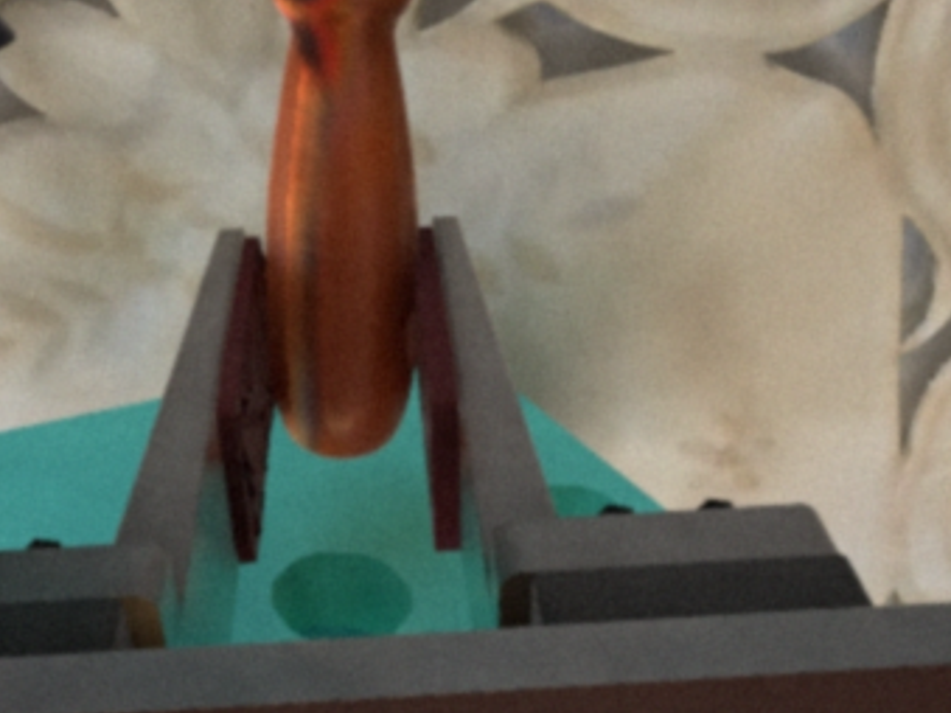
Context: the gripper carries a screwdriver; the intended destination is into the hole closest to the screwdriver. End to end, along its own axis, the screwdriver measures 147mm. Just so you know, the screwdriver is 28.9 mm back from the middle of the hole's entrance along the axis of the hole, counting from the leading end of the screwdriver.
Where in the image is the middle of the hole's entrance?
(342, 596)

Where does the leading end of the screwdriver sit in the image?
(342, 447)

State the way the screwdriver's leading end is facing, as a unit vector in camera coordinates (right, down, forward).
[-0.02, 0.92, 0.40]

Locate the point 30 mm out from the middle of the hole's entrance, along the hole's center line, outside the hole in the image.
(358, 432)

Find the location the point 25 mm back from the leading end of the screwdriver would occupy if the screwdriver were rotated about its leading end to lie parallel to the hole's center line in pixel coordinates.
(357, 285)

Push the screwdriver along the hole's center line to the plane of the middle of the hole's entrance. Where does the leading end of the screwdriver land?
(327, 606)

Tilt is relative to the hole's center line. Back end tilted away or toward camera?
away

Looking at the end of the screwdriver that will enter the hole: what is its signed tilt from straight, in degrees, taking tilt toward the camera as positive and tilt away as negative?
6°

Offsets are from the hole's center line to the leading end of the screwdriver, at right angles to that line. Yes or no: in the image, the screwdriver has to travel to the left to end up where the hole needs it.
No

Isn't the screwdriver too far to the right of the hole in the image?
No

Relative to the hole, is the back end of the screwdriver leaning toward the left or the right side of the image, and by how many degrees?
Toward the left side, 5 degrees

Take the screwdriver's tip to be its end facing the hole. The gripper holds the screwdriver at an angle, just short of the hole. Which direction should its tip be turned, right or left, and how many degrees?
Left, 5 degrees

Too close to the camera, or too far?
Too close.

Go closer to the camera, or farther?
Farther.
